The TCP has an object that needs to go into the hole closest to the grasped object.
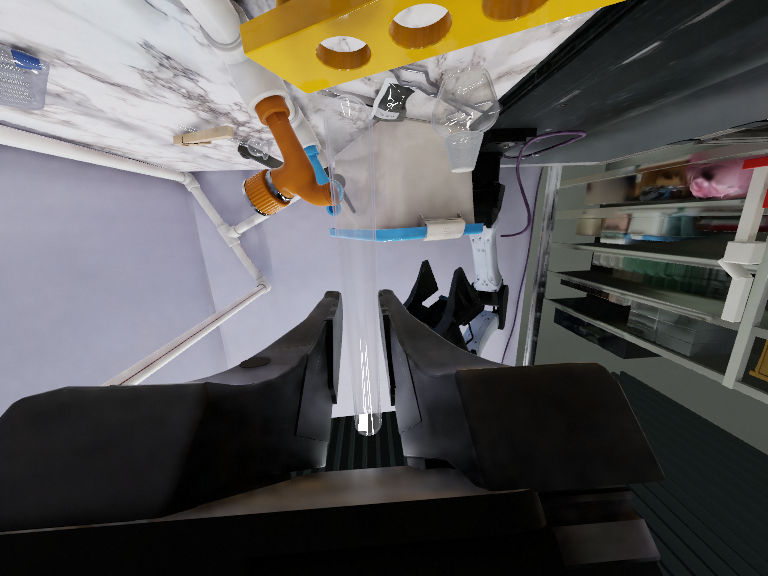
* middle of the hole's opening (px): [344, 55]
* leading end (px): [346, 94]
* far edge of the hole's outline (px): [345, 70]
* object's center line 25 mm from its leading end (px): [351, 166]
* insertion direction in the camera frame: [-0.04, -0.97, -0.24]
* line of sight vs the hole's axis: 63°
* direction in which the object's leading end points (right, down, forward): [-0.01, -0.88, -0.48]
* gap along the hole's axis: 18 mm
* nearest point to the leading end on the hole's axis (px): [347, 106]
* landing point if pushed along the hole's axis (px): [342, 37]
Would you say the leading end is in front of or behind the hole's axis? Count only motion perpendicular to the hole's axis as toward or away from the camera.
in front
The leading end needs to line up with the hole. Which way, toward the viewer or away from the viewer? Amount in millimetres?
10 mm away
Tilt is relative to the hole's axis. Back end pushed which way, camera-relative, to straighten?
Toward the camera.
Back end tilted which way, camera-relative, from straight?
Away from the camera.
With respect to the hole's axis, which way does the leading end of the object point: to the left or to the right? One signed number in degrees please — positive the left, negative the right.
0
